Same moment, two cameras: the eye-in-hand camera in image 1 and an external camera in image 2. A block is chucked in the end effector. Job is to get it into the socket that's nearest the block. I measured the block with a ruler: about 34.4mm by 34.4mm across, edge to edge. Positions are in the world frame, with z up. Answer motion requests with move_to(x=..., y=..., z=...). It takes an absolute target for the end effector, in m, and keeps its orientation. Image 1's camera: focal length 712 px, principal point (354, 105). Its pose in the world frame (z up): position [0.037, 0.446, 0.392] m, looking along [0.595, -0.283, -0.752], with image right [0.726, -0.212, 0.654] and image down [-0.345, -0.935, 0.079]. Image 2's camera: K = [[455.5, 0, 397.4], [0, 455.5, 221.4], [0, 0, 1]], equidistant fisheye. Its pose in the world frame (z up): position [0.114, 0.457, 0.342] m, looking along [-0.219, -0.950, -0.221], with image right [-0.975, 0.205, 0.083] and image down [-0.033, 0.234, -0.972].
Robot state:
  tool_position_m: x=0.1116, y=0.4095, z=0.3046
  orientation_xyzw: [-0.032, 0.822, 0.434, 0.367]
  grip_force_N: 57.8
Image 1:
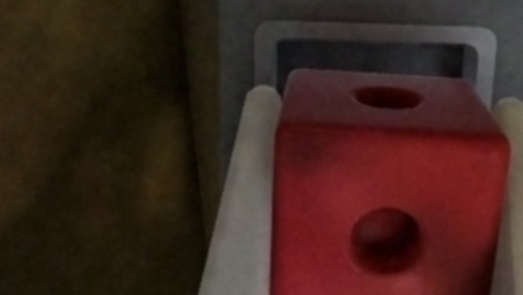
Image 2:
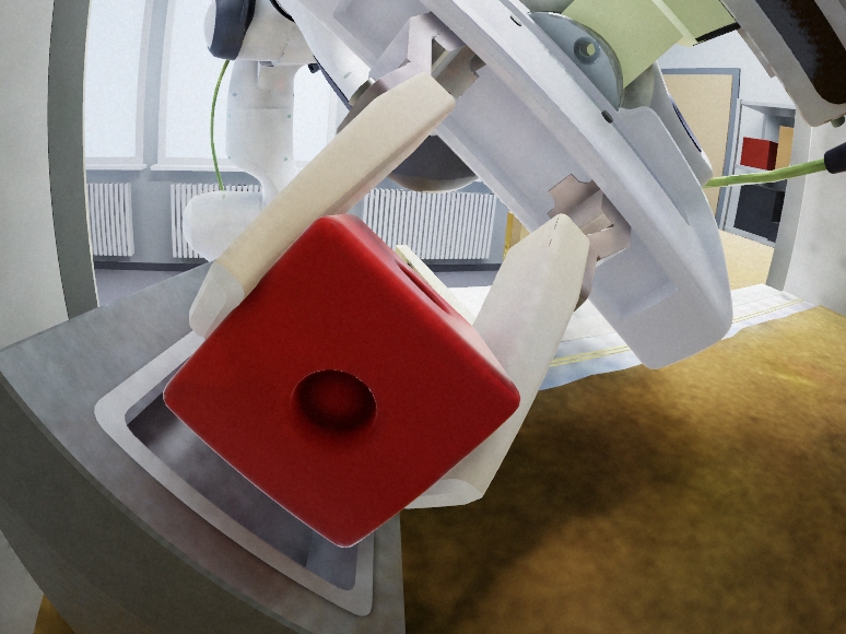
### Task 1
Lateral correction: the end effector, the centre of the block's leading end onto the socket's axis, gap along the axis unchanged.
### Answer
move_to(x=0.1119, y=0.4126, z=0.3048)
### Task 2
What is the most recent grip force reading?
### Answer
57.8 N
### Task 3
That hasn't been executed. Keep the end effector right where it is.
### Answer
move_to(x=0.1116, y=0.4095, z=0.3046)
